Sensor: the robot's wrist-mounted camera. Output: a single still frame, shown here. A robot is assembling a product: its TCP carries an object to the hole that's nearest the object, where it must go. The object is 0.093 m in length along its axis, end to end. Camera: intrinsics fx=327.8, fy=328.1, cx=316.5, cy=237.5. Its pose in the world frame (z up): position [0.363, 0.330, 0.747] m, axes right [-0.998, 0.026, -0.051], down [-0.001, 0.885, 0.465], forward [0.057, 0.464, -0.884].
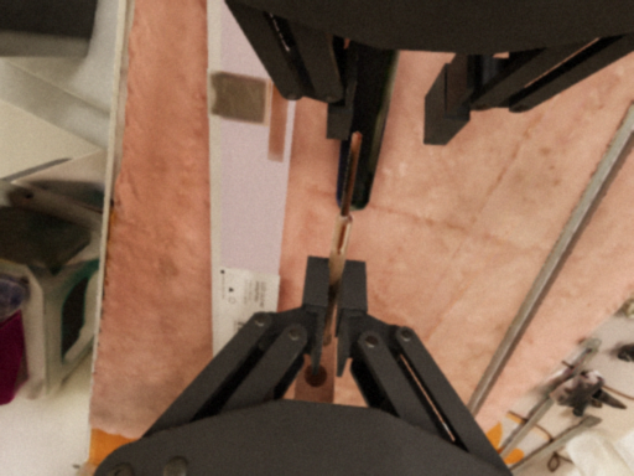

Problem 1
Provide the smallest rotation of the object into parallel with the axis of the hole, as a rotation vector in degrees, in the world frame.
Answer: [0, 0, 0]

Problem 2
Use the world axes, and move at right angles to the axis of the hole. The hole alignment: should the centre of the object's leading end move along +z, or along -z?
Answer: +z

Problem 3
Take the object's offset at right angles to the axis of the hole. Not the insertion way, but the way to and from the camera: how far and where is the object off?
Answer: 3.2 mm too far from the camera

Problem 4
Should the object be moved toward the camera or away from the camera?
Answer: toward the camera

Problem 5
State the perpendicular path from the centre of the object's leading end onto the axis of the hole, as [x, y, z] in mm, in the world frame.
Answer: [0.8, 0.8, 3.0]

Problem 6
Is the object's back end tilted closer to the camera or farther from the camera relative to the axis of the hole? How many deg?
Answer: 0°

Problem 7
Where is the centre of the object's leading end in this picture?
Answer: (323, 338)

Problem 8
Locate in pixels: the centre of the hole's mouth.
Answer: (315, 374)

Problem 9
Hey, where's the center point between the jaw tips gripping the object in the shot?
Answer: (333, 267)

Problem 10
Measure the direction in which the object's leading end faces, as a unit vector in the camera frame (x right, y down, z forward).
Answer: [-0.08, 0.72, 0.69]

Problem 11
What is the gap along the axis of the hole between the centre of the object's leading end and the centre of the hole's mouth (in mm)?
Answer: 28.9

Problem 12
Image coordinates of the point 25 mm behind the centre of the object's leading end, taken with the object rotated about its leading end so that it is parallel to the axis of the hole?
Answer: (329, 305)

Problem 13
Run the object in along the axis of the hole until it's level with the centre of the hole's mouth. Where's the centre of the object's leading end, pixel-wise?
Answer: (317, 368)
